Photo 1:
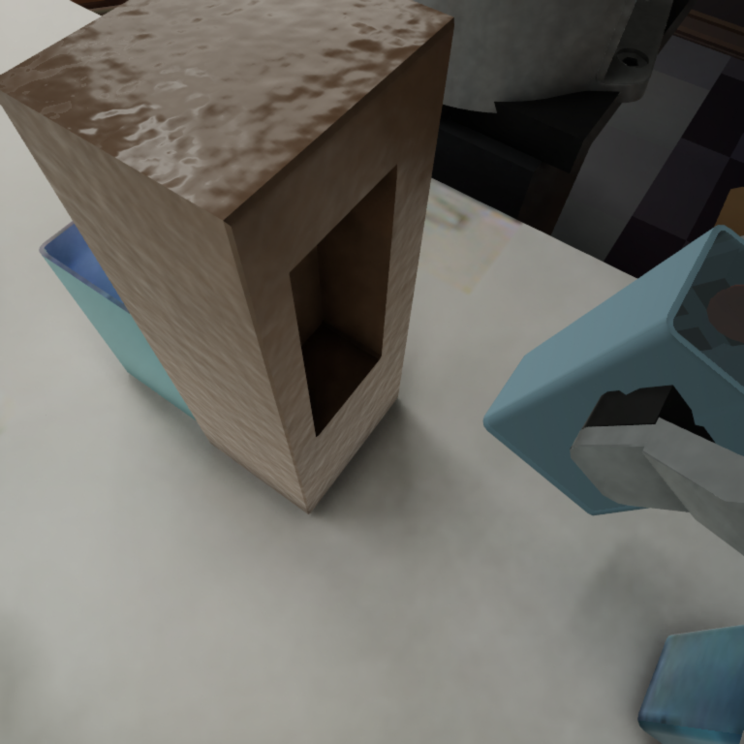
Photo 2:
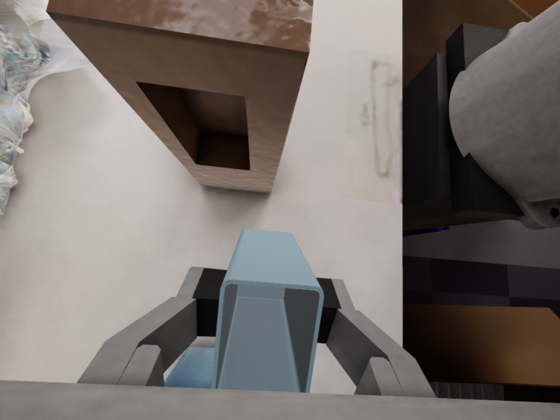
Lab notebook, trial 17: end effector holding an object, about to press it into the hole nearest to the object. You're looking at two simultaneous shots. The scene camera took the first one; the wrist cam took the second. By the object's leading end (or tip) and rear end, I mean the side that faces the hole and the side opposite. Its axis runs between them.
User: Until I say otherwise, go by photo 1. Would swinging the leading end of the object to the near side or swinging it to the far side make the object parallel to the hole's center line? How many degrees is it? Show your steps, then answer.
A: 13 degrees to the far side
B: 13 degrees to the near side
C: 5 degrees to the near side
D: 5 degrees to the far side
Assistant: If it were straight, the object would be seen about 91° from end-on
It's seen about 104° from end-on
Its rear end leans 104 - 91 = 13° to the far side, so its leading end points to the near side
Answer: A
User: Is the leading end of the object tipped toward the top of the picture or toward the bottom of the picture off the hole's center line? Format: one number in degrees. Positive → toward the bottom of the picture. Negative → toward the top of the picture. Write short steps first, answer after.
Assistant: Leading end at [574, 341]
10 mm back along its center line: [608, 369]
If it were straight, that would be at [615, 363]
The difference has a component of 7.5 px toward the bottom of the picture
At about 4.49 px/mm, that's 7.5 / 4.49 = 1.7 mm
Its rear end leans asin(1.7 / 10) = 10° that way, so its leading end points toward the top of the picture
Answer: -10
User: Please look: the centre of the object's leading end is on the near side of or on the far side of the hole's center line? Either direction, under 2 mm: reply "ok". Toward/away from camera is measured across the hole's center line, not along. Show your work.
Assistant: Photo 1: leading end at [574, 341], hole at [349, 327]
Photo 2: leading end at [270, 247], hole at [212, 141]
Let g be the gap along the axis, d the offset away from photo 1's camera, and s the offset downward in photo 1
s ≈ -22.2 mm
In photo 1 it looks 46.1 mm out along the axis: 0.94 g + 0.33 d + 0.03 s = 46.1
In photo 2 it looks 29.1 mm across the axis (right is positive): 0.73 d - 0.69 s = 29.1
Solving: g = 43.1 mm, d = 18.9 mm
Answer: Far side
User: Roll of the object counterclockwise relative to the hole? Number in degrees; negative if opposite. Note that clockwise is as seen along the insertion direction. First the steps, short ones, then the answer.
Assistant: Across its leading end, its midline runs from [546, 386] to [600, 300]
Matched to the hole, that would run from [546, 387] to [600, 300]
So it's rolled about 1° clockwise
Answer: -1
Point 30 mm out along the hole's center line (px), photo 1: [465, 397]
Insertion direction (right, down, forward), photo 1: [-0.82, -0.51, 0.26]
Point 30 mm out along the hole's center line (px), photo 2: [203, 209]
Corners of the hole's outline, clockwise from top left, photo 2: [135, 81], [245, 96], [250, 170], [195, 164]
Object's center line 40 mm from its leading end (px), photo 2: [259, 334]
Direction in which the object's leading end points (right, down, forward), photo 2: [0.12, -0.98, -0.13]
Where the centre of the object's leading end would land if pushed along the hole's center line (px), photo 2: [279, 152]
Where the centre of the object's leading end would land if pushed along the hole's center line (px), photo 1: [417, 256]
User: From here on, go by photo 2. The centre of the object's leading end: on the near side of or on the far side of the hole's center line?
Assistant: Far side
